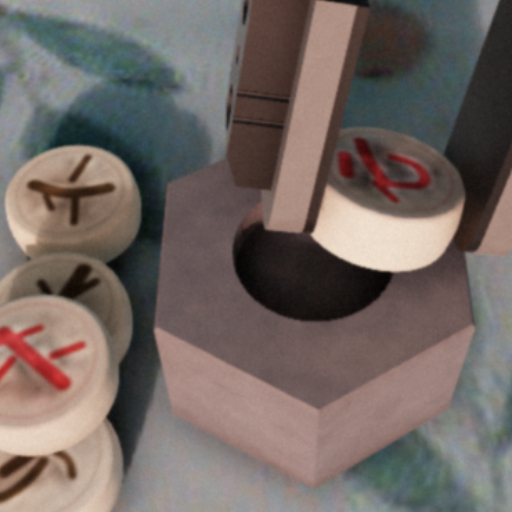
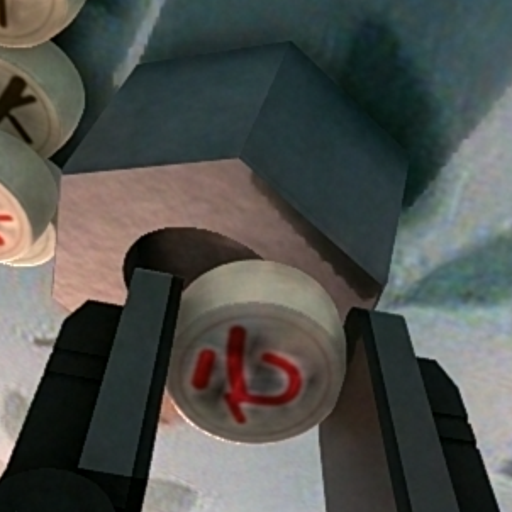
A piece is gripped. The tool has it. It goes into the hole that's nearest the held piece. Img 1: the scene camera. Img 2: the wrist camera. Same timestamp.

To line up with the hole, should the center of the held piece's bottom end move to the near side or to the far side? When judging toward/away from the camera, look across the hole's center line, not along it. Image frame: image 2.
Far side
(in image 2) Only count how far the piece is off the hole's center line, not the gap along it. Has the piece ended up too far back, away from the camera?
No
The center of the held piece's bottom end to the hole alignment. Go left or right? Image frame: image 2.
Left
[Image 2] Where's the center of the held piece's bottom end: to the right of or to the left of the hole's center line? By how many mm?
9 mm right
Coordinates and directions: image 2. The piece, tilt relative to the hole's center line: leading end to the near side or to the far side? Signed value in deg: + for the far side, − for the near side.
+16
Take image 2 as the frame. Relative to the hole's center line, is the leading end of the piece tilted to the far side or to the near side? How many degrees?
16° to the far side
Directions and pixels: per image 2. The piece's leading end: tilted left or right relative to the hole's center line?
Left
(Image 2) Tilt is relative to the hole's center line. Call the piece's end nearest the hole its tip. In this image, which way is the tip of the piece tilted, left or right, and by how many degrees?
Left, 10 degrees
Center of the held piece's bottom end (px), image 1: (373,221)
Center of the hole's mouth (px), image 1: (314,250)
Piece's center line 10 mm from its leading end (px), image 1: (389,170)
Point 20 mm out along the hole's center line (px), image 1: (318,171)
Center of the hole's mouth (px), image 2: (204,292)
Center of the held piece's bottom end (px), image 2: (255,329)
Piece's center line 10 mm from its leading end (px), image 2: (254,377)
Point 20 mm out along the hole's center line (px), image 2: (157,403)
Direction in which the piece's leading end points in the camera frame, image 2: [0.00, -0.40, 0.92]
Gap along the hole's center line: 5 mm
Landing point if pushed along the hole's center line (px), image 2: (264,303)
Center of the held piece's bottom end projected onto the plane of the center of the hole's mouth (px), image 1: (370,239)
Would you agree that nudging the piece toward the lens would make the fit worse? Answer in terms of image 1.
No
